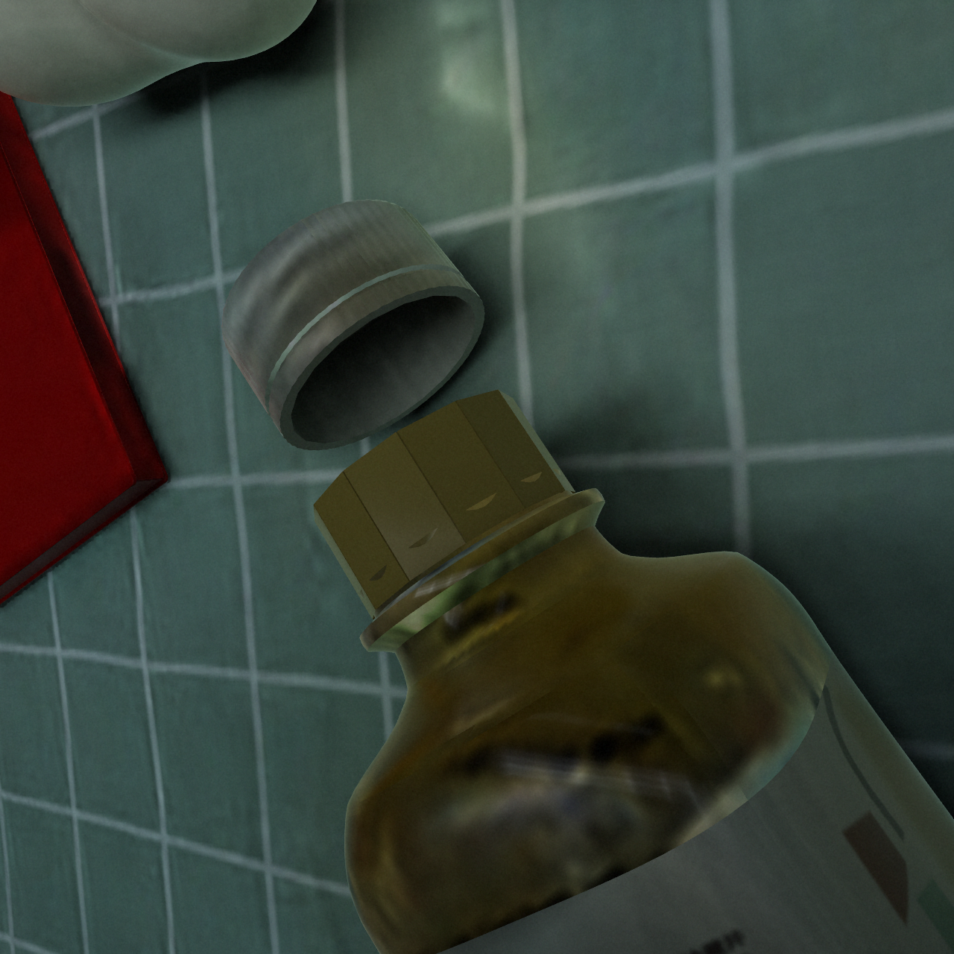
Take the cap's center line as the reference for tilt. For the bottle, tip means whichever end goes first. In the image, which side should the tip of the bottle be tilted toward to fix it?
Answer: Left
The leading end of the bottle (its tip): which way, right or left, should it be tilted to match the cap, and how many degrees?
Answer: Left, 3°
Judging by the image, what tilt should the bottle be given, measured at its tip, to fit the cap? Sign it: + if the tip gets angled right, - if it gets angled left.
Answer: -3°
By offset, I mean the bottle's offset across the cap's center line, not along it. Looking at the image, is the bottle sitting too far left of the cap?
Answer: Yes
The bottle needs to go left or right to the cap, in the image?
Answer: Right
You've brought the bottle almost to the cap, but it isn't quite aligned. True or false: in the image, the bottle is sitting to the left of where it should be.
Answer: True
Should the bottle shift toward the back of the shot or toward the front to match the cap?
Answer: Toward the back
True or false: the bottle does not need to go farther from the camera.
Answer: False
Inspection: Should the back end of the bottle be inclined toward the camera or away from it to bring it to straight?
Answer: The back end should be inclined 5° toward the camera.
